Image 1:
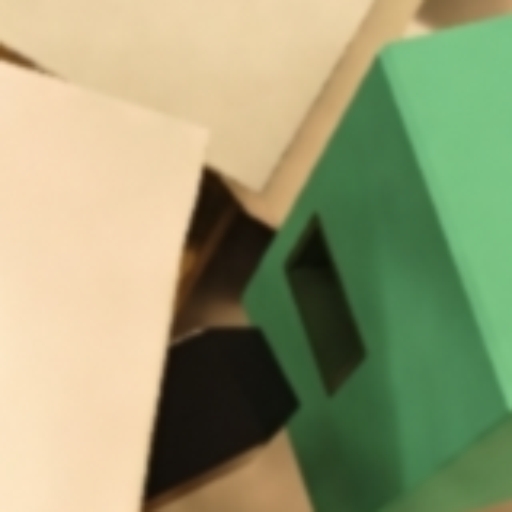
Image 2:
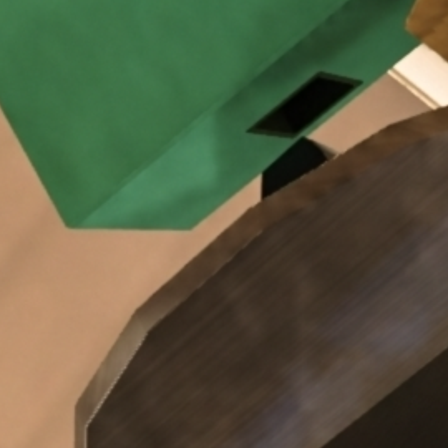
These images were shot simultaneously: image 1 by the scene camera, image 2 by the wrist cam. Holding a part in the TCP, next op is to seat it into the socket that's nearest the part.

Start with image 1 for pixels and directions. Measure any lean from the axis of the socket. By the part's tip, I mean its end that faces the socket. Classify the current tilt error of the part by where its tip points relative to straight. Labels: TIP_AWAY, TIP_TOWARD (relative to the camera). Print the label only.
TIP_TOWARD
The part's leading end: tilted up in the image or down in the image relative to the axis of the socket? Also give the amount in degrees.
up, 11°
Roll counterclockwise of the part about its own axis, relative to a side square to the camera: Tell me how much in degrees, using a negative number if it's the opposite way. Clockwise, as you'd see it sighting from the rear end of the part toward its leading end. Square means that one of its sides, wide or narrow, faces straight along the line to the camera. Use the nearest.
8
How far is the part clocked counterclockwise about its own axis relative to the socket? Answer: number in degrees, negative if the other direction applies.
-2
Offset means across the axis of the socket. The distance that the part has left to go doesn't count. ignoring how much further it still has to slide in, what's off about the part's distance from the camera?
it's too close
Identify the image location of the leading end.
(274, 374)
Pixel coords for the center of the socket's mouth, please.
(322, 308)
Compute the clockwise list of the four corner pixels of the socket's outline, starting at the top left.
(317, 224), (360, 348), (327, 386), (288, 272)
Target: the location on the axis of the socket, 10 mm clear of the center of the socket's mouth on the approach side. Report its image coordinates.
(208, 338)
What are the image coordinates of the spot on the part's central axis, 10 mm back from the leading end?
(161, 429)
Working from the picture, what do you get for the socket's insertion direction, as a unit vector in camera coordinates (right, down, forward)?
[0.95, -0.27, 0.19]
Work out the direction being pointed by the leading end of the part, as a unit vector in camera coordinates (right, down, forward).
[0.89, -0.44, 0.14]
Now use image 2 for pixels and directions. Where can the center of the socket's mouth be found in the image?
(306, 106)
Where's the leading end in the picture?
(296, 159)
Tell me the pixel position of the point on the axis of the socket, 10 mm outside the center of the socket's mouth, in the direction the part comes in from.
(346, 170)
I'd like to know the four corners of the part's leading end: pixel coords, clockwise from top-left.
(253, 174), (302, 130), (337, 145), (290, 187)
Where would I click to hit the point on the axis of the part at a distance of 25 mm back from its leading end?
(397, 321)
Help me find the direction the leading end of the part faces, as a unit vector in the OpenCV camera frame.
[-0.51, -0.73, 0.45]
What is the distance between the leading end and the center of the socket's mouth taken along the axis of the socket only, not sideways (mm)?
6.6 mm
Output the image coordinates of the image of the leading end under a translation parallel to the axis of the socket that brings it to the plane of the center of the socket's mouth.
(269, 116)
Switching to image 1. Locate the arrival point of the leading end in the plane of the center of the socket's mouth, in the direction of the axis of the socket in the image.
(351, 353)
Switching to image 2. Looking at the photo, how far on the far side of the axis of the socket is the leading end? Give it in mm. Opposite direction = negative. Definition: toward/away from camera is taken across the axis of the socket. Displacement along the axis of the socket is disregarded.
-3.6
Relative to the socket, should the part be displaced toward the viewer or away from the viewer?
Away from the viewer
